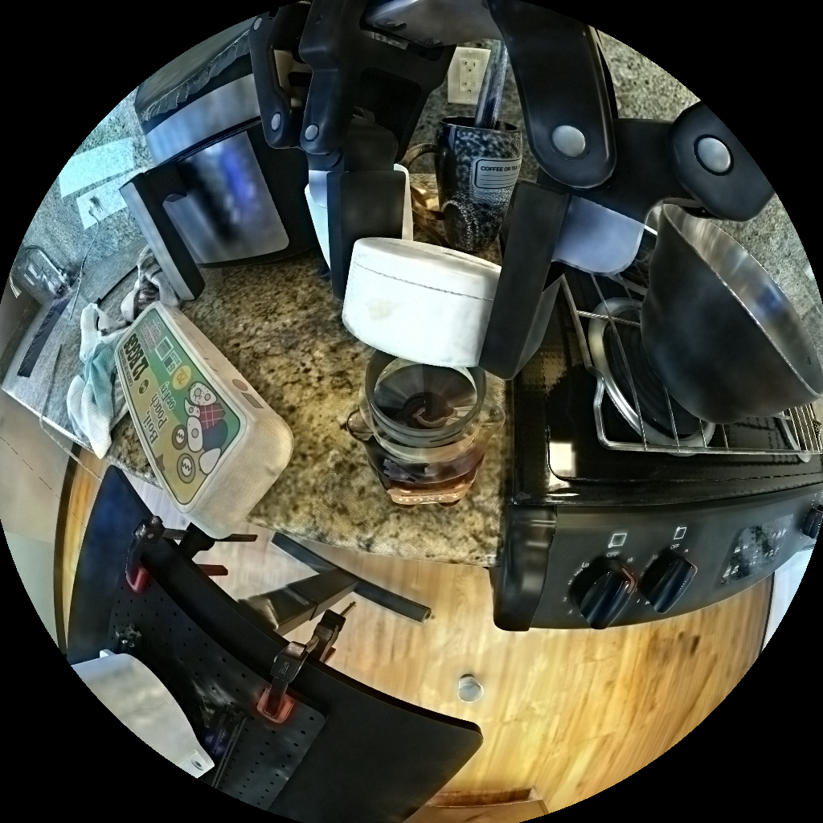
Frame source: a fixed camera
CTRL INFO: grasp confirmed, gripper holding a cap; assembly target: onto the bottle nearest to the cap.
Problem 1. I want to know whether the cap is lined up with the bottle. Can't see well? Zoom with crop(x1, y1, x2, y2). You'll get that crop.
crop(230, 130, 570, 470)
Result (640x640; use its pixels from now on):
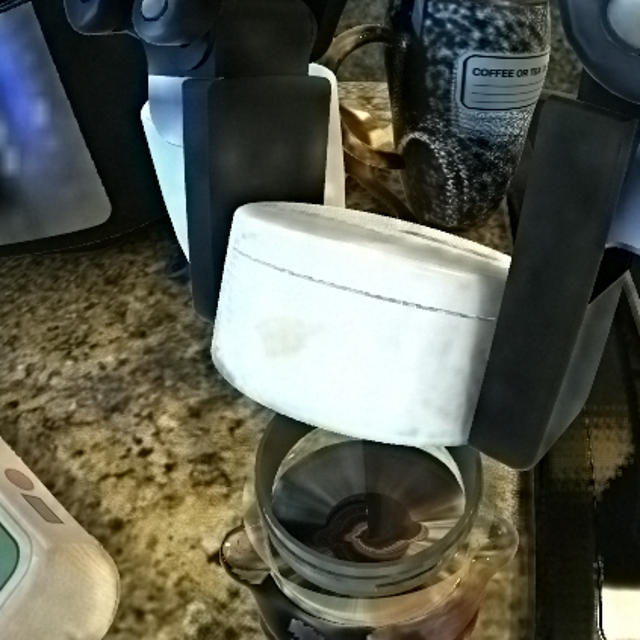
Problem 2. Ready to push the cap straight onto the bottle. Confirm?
No. Swing the cap's rear end 13.8° left and 28.0° closer to the camera, pivoting on its leading end. Shift the cap 8.0 mm closer to the camera. Then guide it straight on.
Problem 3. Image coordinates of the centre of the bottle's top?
(368, 460)
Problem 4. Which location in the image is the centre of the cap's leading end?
(364, 368)
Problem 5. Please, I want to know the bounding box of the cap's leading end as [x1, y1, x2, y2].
[211, 317, 508, 448]
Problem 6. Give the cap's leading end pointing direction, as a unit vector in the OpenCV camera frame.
[-0.20, 0.77, 0.61]
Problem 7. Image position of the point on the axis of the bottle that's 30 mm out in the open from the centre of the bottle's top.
(365, 306)
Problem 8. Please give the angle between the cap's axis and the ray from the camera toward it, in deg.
69.2
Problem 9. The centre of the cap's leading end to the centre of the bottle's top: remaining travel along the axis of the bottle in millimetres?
11.0 mm
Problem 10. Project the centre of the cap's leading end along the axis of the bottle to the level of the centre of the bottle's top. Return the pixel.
(365, 415)
